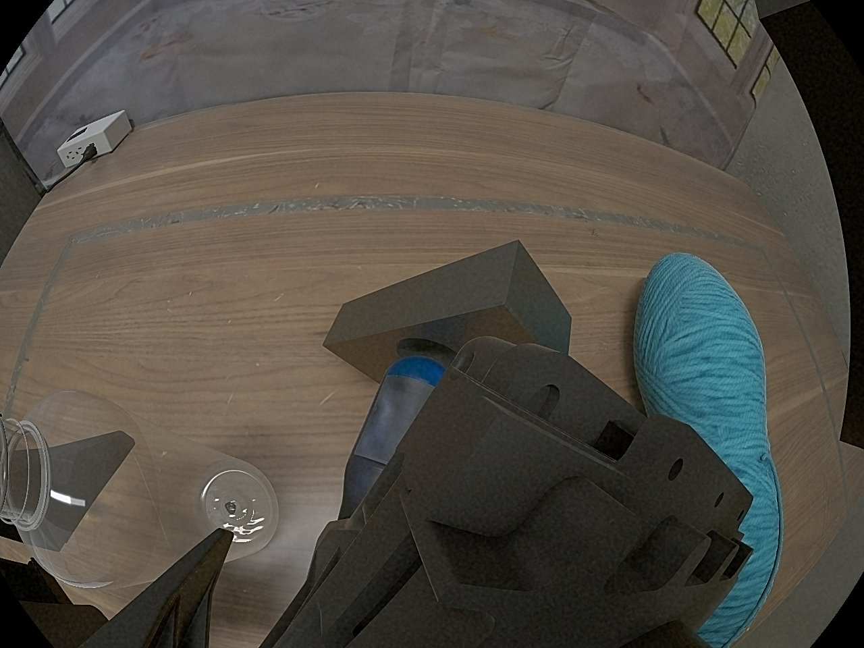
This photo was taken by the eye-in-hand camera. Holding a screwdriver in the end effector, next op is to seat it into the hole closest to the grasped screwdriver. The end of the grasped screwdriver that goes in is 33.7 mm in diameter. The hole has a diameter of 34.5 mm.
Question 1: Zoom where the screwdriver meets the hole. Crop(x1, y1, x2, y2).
crop(320, 290, 500, 470)
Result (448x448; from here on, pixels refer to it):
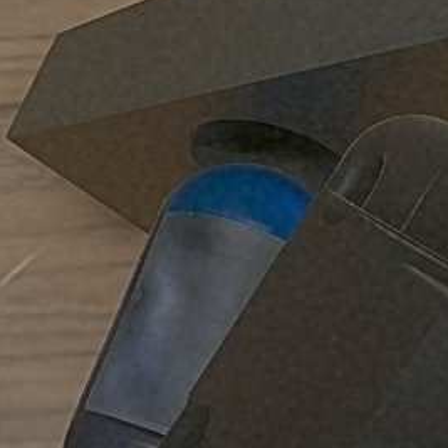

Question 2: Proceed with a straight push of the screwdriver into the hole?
Yes. It's lined up and straight, so guide it straight in.

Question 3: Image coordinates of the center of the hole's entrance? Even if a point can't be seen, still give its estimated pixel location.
(275, 170)

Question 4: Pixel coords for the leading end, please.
(271, 180)

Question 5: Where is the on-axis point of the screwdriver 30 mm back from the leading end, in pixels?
(216, 328)

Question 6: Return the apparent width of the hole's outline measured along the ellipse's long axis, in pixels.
183 px

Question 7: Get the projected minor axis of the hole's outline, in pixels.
78 px

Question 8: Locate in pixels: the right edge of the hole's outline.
(363, 199)

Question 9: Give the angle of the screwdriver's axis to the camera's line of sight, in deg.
66°

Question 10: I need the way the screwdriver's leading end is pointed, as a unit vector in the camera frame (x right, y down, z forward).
[0.31, -0.81, 0.50]

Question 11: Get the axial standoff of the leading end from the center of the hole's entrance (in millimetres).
2.1 mm

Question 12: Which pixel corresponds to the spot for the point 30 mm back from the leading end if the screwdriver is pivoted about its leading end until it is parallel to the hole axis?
(220, 330)

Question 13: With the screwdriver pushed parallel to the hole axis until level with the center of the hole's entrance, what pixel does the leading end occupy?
(274, 170)
